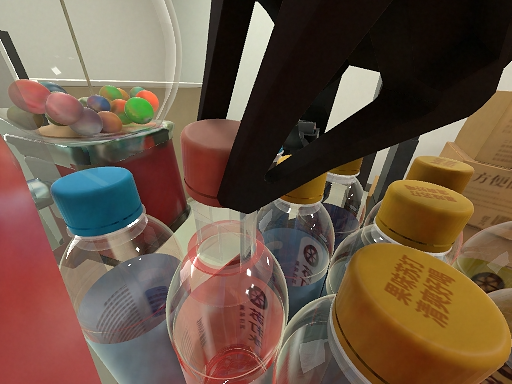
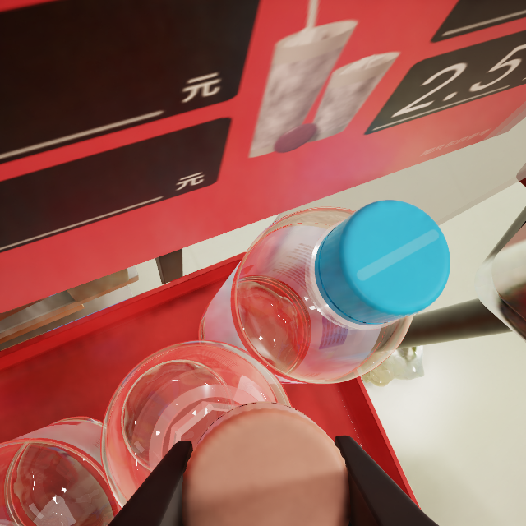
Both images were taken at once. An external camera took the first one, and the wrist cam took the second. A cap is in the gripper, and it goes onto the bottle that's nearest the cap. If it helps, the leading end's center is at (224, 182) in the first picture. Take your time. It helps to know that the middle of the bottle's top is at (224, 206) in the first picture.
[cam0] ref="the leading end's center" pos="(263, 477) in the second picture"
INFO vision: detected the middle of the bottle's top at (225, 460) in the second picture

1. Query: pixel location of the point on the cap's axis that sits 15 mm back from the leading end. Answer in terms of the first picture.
(225, 147)
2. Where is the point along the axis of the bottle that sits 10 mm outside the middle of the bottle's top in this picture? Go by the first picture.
(223, 182)
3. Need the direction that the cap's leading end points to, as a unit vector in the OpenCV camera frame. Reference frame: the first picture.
[-0.12, 0.79, 0.60]
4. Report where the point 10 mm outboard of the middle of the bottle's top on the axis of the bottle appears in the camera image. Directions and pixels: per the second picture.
(232, 467)
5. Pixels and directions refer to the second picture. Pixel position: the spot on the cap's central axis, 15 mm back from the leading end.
(266, 492)
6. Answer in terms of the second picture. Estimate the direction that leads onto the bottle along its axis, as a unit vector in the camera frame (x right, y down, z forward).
[-0.20, 0.22, 0.96]
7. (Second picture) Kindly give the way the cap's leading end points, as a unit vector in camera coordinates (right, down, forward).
[-0.03, 0.20, 0.98]
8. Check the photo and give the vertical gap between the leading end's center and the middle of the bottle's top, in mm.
6
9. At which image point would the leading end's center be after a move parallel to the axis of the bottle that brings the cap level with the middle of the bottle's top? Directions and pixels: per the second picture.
(257, 472)
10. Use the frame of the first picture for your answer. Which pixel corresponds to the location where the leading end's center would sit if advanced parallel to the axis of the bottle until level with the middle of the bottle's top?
(225, 196)
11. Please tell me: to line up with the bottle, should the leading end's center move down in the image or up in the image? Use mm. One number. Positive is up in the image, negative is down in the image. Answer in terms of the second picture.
3
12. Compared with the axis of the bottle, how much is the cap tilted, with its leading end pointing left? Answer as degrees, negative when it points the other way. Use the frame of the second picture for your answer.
-10
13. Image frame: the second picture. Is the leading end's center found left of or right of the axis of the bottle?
Right
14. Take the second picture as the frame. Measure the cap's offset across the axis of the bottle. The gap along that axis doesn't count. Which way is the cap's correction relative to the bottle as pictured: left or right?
Left
